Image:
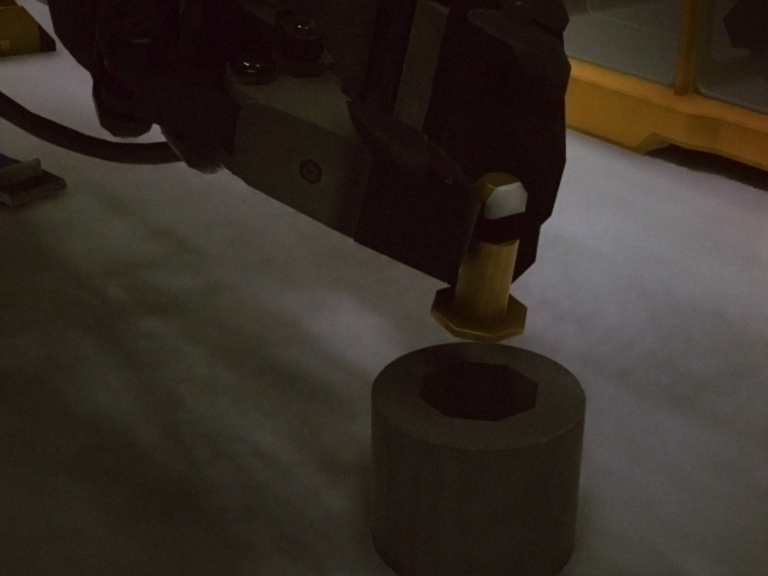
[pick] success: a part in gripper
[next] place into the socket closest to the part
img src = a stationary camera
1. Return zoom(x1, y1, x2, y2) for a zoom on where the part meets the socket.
zoom(308, 0, 768, 460)
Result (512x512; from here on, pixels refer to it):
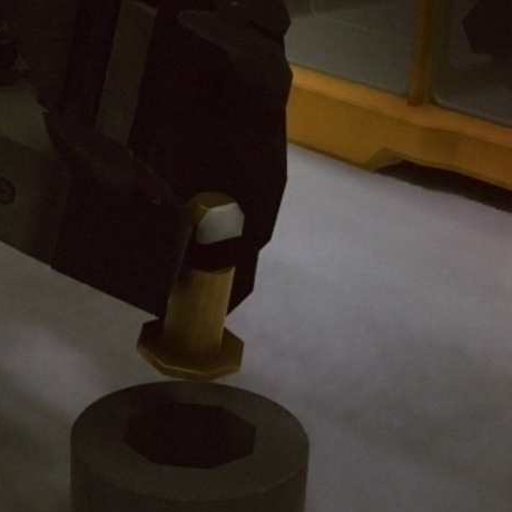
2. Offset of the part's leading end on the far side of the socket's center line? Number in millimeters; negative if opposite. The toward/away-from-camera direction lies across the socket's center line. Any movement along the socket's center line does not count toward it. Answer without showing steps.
5
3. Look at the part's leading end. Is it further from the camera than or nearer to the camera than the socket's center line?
Further
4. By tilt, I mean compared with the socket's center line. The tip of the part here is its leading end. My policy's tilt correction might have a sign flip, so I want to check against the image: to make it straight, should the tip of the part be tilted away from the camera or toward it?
The tip should be tilted toward the camera.
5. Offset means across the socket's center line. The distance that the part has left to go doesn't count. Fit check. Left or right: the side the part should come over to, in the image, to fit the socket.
Right
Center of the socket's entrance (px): (189, 434)
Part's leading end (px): (189, 352)
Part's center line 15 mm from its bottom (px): (202, 278)
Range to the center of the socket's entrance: 24.6 cm
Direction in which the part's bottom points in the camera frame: [-0.11, 0.85, 0.52]
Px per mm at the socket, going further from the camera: 2.8
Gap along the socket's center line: 13 mm
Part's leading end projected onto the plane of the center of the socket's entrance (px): (186, 420)
